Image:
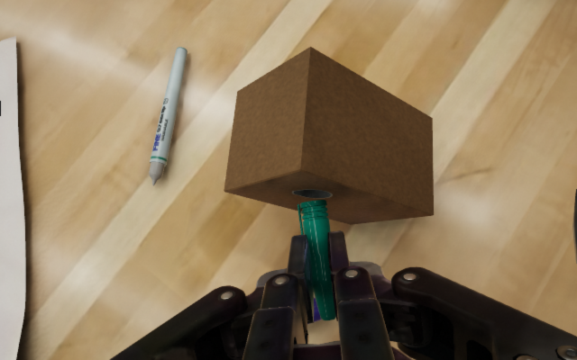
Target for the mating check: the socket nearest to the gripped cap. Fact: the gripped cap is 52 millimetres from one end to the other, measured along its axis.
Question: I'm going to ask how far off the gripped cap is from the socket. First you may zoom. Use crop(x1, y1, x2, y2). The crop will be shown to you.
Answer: crop(230, 170, 380, 320)
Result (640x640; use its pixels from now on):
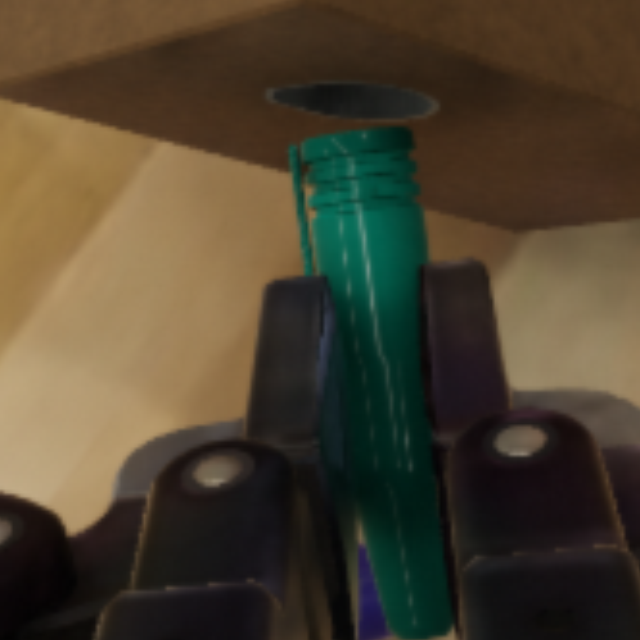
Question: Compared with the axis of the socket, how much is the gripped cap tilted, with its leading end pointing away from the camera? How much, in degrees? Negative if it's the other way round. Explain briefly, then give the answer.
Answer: If it were straight, the gripped cap would be seen about 77° from end-on
It's seen about 85° from end-on
Its rear end leans 85 - 77 = 8° further from the camera, so its leading end points nearer to the camera
Answer: -8
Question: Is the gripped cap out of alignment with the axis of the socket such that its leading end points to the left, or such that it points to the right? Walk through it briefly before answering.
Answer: Leading end at (348,135)
50 mm back along its center line: (420,616)
If it were straight, that would be at (313,627)
The difference has a component of 108.1 px to the right
At about 10.04 px/mm, that's 108.1 / 10.04 = 10.8 mm
Its rear end leans asin(10.8 / 50) = 12° that way, so its leading end points to the left
Answer: left
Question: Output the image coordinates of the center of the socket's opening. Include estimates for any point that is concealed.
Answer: (351,101)
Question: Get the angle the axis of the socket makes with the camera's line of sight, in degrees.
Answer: 75
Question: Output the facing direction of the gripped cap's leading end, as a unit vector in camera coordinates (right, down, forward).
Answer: [-0.14, -0.98, 0.14]
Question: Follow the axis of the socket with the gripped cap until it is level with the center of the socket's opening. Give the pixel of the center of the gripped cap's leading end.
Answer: (351,100)
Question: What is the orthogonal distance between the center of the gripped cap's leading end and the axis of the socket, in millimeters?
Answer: 0.3
